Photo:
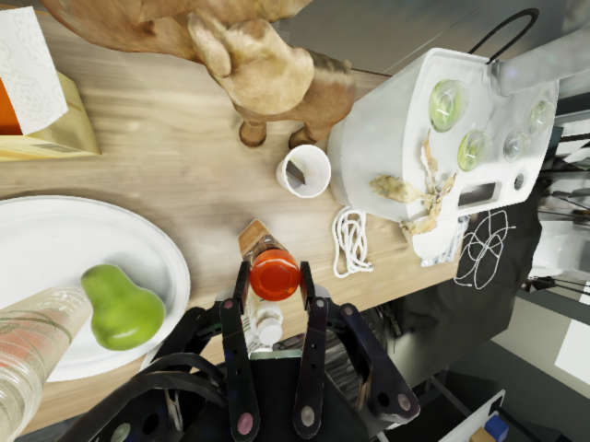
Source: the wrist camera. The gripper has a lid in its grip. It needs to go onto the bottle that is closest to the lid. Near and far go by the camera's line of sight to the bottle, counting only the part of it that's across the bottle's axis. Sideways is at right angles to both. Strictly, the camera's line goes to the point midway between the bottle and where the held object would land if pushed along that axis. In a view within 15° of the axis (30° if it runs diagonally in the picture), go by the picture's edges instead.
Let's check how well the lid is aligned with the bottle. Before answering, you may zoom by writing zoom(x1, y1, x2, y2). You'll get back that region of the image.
zoom(230, 210, 330, 310)
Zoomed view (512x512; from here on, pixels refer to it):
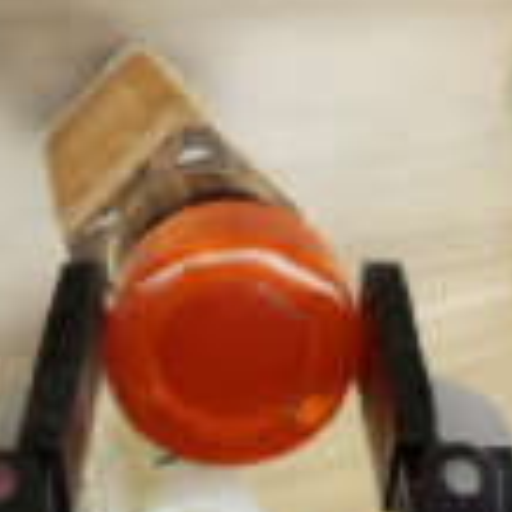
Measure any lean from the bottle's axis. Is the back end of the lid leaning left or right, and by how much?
Left, 12°
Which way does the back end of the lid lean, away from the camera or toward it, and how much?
Toward the camera, 6 degrees.
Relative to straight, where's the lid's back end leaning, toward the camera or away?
It's leaning toward the camera.
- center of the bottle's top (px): [215, 279]
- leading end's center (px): [232, 313]
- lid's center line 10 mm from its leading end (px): [233, 340]
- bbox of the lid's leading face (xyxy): [110, 199, 350, 420]
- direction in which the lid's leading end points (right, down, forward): [-0.13, -0.21, 0.97]
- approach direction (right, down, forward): [-0.35, -0.21, 0.91]
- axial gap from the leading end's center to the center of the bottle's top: 12.8 mm
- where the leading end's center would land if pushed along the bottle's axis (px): [216, 282]
